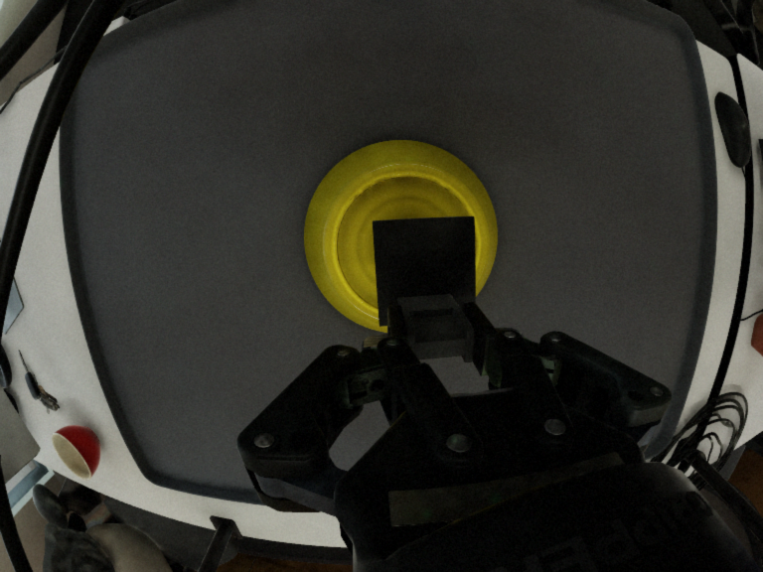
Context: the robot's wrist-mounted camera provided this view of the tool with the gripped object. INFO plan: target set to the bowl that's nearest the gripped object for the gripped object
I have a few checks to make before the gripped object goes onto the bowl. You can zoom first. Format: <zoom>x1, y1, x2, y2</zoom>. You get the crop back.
<zoom>160, 60, 540, 440</zoom>
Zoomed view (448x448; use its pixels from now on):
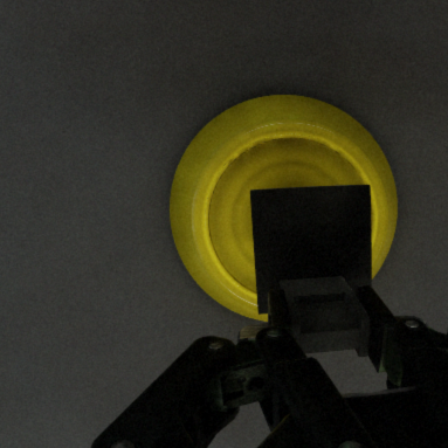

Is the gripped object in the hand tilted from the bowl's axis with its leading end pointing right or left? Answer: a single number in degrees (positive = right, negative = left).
-2

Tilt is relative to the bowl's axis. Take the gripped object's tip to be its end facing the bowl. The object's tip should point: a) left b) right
b

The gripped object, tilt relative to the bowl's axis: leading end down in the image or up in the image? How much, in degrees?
4° up

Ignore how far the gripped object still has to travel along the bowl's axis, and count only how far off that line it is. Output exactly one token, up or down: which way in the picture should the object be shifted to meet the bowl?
up

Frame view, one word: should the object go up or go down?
up
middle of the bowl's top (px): (291, 221)
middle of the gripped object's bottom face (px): (312, 247)
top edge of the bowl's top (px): (291, 120)
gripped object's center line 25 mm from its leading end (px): (321, 262)
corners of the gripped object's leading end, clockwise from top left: (249, 189), (368, 184), (367, 299), (257, 308)
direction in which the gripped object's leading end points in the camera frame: [-0.03, -0.31, 0.95]

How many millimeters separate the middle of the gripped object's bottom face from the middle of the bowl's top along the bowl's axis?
Hard to tell when looking along the axis: probably 24 to 48 mm. A side view would help.
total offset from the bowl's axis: 11.0 mm
